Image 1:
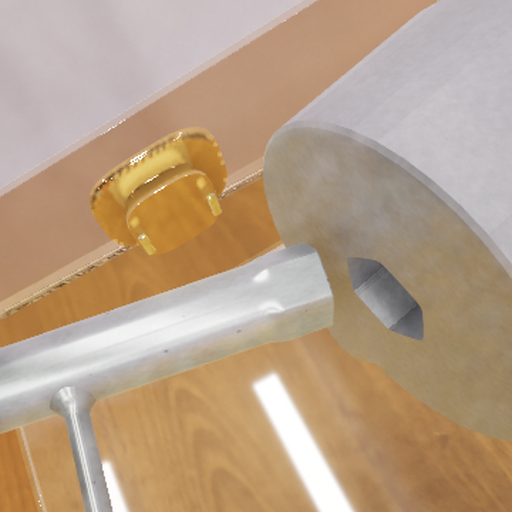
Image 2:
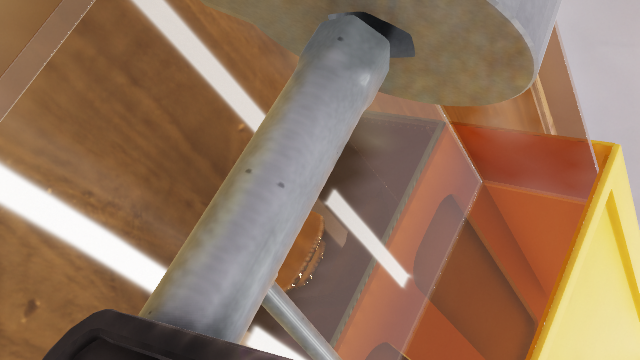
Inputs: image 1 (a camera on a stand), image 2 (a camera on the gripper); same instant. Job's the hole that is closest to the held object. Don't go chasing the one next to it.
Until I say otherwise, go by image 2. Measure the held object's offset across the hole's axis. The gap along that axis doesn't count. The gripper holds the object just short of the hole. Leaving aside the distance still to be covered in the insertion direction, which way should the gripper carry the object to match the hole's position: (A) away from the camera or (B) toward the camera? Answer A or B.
A

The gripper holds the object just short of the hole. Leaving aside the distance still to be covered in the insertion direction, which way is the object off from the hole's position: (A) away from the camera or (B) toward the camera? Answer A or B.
B

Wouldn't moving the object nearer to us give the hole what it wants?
No

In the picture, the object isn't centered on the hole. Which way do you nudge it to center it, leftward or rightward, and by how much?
Rightward, 2.5 mm

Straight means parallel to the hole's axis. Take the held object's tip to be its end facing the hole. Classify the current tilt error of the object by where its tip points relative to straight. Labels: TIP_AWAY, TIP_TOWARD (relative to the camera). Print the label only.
TIP_AWAY

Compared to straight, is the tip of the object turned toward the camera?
No

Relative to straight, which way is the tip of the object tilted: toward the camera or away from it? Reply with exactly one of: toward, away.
away

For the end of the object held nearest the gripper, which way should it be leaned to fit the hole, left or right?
right

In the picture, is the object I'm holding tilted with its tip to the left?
No
